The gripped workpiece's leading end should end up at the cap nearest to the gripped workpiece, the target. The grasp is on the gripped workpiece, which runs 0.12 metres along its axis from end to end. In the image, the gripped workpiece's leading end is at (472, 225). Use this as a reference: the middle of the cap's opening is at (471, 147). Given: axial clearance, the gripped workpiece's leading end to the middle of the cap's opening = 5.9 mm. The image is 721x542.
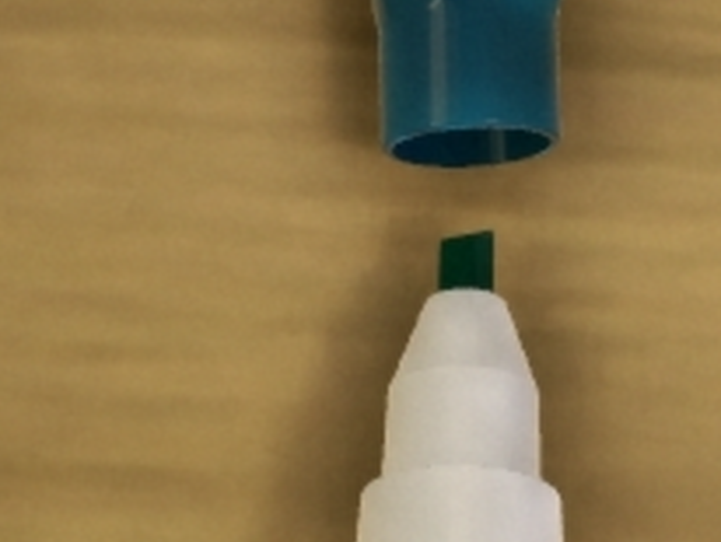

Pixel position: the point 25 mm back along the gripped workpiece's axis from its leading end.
(464, 509)

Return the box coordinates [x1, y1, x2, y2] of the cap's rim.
[391, 127, 551, 166]

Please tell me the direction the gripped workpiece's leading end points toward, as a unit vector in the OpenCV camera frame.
[0.07, -0.95, 0.31]

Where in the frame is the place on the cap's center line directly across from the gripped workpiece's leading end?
(473, 218)

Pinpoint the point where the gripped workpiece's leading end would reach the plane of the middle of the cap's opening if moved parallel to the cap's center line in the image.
(469, 155)

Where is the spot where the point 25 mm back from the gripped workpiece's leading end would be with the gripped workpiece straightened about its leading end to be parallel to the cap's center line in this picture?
(481, 525)

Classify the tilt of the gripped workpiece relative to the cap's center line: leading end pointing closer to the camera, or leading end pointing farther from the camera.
farther

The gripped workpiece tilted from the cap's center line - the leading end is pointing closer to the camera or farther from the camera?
farther

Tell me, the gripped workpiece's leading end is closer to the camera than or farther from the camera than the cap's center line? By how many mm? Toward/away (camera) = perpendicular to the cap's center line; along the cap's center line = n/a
farther, 2.7 mm
